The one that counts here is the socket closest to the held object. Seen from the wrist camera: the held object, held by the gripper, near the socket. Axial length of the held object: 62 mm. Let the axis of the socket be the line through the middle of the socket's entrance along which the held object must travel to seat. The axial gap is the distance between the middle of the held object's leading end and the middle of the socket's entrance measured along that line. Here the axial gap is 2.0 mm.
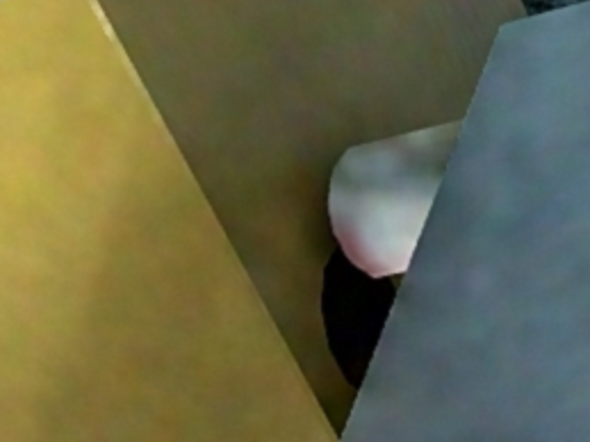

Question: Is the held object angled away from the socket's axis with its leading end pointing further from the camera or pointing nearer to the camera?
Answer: Further

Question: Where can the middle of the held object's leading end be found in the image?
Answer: (360, 213)

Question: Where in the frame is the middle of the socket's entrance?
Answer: (363, 317)

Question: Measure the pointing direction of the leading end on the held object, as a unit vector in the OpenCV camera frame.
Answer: [-0.87, 0.22, 0.45]

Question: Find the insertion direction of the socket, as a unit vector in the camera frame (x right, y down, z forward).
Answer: [-0.91, 0.23, 0.36]

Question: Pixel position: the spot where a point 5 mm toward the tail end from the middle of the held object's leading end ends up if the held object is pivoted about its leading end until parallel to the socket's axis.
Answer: (406, 202)

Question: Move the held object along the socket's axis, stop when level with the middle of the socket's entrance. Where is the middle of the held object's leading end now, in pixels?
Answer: (342, 217)
